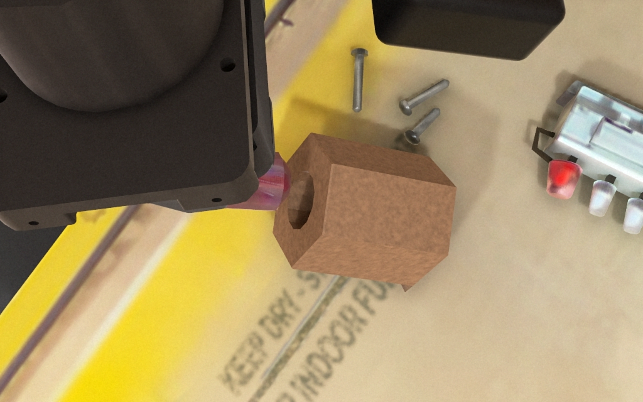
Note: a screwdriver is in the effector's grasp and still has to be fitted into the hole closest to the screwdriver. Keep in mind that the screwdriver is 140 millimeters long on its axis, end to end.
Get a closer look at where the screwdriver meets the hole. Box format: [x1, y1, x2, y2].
[220, 100, 390, 270]
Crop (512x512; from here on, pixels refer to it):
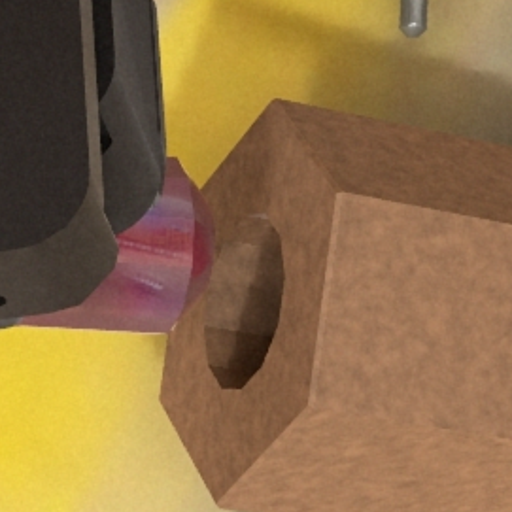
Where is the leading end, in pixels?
(198, 248)
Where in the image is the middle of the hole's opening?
(243, 301)
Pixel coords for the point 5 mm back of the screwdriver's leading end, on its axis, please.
(157, 245)
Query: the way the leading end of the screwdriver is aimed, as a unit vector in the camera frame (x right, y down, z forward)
[0.94, 0.06, 0.34]
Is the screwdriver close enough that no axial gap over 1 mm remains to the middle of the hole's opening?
No
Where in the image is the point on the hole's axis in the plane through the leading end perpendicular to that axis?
(171, 289)
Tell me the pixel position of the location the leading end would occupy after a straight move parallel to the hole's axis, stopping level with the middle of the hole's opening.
(270, 261)
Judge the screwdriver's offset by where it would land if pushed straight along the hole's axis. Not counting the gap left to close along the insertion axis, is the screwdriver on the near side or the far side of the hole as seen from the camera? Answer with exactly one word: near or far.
near
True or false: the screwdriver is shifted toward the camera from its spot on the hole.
True
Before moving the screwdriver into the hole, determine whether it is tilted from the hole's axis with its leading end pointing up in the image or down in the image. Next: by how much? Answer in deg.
Up, 6°
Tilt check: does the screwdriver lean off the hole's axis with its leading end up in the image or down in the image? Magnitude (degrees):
Up, 6°
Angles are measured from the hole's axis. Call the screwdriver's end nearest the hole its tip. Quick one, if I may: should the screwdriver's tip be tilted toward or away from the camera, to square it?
Away
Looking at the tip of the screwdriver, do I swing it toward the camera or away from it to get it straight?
Away
